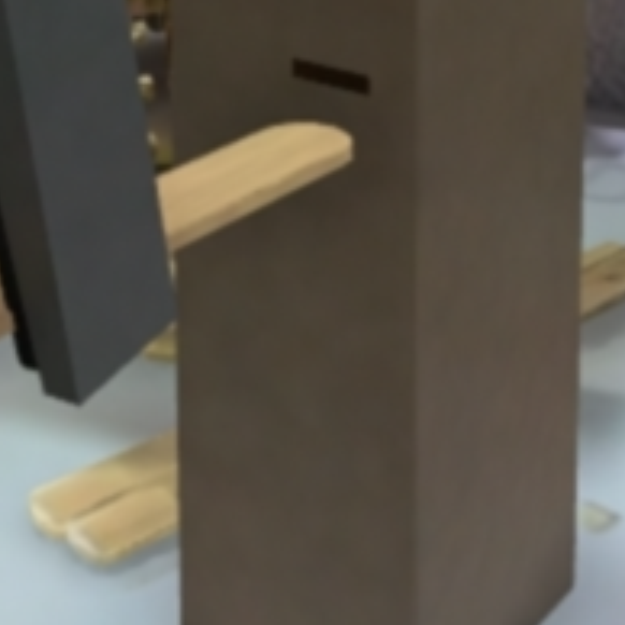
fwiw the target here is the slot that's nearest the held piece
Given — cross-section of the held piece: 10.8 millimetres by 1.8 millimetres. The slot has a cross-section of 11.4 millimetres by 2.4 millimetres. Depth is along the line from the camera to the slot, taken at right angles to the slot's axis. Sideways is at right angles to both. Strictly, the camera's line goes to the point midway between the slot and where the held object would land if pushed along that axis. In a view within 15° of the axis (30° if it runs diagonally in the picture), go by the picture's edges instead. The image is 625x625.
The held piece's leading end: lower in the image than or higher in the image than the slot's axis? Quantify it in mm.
5.8 mm lower
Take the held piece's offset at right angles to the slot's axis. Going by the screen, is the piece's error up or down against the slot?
The error is down on the screen.
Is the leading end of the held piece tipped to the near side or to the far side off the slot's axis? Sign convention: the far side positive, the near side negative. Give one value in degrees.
1
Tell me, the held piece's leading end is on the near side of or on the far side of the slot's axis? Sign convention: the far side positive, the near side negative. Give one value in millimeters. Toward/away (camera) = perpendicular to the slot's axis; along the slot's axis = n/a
-9.4
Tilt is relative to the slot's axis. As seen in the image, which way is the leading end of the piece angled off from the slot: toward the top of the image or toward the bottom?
bottom
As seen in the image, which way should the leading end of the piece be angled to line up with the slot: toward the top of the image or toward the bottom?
top
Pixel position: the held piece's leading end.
x=331, y=133
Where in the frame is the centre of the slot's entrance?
x=330, y=76
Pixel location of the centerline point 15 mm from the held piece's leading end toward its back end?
x=249, y=171
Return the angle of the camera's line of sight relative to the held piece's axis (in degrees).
39
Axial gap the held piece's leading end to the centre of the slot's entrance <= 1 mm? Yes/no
No
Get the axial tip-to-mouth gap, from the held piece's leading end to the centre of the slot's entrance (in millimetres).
15.8
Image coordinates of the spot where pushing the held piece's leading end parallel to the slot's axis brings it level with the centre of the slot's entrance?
x=407, y=92
